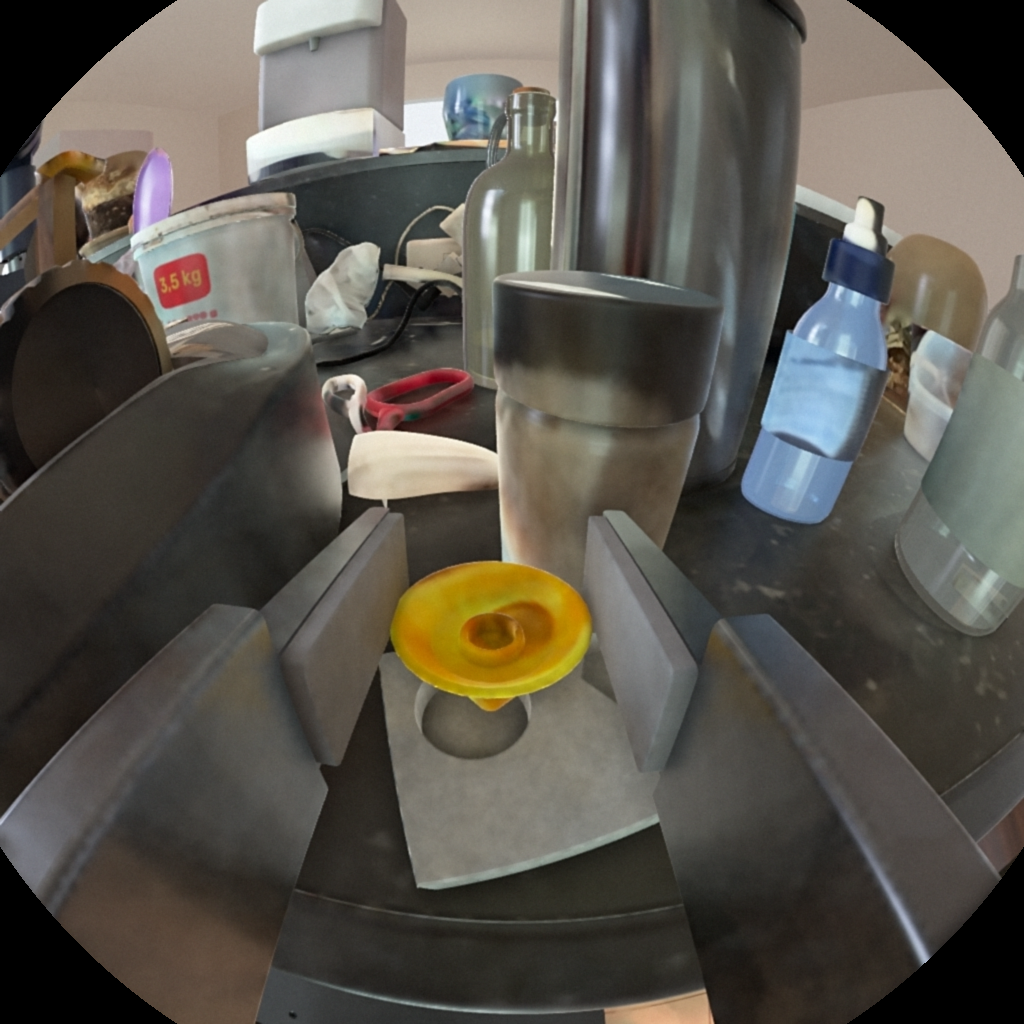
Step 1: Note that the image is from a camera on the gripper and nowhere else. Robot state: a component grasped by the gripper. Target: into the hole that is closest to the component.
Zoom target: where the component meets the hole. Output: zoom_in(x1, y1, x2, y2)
zoom_in(330, 580, 600, 850)
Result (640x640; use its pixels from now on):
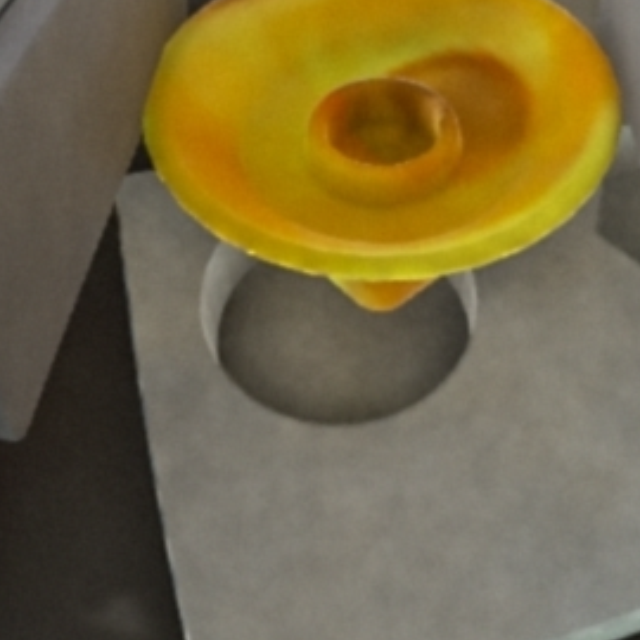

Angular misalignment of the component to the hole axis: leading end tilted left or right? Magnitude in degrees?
Left, 1.4°

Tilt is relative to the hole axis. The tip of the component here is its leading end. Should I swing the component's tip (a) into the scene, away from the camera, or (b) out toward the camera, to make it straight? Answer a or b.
a

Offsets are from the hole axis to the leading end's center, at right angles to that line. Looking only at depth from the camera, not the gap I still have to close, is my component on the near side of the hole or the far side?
It's on the far side.

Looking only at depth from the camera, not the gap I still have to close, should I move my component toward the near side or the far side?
Toward the near side.
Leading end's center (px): (383, 228)
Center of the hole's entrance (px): (337, 297)
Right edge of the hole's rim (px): (475, 286)
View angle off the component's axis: 41.0°
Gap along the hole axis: 0.0097 m
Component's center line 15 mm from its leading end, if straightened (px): (380, 132)
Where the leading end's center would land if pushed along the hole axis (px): (385, 277)
